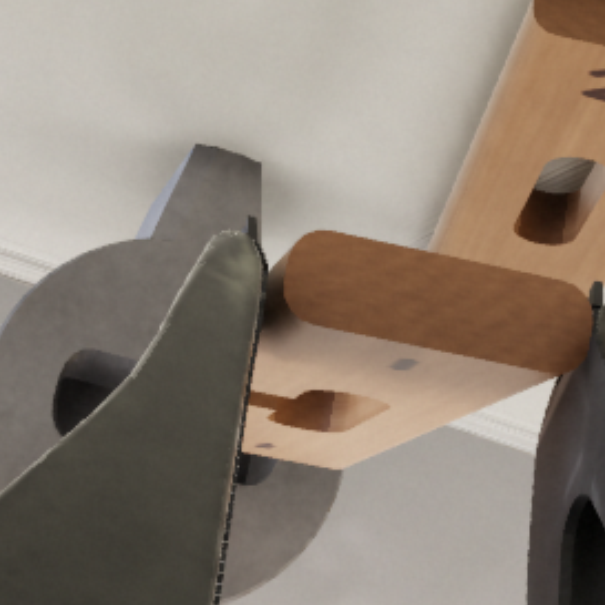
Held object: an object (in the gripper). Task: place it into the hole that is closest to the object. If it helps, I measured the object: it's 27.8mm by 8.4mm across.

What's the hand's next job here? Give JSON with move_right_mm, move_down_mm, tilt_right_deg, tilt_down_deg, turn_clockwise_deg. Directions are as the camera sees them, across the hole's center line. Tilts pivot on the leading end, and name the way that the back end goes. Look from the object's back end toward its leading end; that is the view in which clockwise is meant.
{"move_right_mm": -7.1, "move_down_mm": -5.0, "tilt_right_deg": 6, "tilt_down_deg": -7, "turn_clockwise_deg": 3}
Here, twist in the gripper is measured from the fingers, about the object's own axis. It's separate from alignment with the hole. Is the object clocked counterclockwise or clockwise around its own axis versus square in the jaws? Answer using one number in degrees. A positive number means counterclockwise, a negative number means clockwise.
0
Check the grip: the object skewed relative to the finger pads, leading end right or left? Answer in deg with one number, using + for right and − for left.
-3
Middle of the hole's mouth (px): (169,417)
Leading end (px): (260,422)
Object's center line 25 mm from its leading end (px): (296,398)
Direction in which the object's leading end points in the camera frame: [-0.27, 0.27, 0.93]
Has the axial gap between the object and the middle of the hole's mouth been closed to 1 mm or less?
No
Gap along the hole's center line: 21.4 mm
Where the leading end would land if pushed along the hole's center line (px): (217,457)
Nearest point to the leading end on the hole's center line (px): (209,379)
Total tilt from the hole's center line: 10°
